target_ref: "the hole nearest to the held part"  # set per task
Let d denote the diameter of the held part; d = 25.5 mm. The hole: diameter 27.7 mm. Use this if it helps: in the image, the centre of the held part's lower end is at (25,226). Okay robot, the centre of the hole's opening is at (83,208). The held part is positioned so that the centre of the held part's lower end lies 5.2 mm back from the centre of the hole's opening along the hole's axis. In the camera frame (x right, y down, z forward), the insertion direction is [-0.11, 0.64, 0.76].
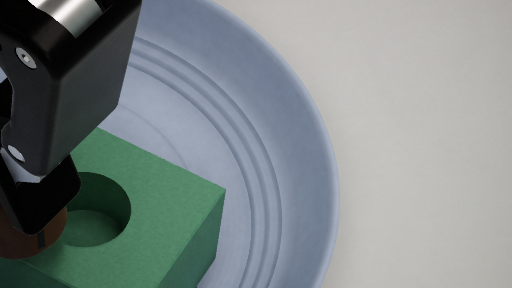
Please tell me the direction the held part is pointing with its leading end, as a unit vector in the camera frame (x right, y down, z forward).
[0.15, 0.68, 0.72]
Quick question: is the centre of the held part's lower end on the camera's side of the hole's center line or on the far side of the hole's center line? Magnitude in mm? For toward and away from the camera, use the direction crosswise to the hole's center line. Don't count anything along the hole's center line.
camera's side, 10.2 mm
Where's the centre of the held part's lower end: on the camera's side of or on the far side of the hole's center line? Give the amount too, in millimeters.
camera's side, 10.2 mm
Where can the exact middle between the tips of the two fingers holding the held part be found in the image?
(12,190)
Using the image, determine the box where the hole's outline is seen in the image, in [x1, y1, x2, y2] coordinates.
[35, 171, 131, 247]
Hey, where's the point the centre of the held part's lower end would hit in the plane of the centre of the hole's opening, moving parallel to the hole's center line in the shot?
(25,237)
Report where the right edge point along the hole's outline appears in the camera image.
(131,208)
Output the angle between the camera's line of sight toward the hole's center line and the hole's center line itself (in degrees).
37°
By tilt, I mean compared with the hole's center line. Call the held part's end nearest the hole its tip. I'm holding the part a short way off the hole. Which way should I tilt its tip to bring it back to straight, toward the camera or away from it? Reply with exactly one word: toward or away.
away
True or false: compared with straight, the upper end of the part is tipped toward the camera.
False
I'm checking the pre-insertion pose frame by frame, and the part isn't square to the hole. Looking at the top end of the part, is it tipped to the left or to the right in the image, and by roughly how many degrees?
To the left, about 15°
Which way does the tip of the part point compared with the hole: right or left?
Right
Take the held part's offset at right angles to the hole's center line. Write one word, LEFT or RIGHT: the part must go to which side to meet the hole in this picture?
RIGHT
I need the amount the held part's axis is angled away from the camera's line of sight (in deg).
43°
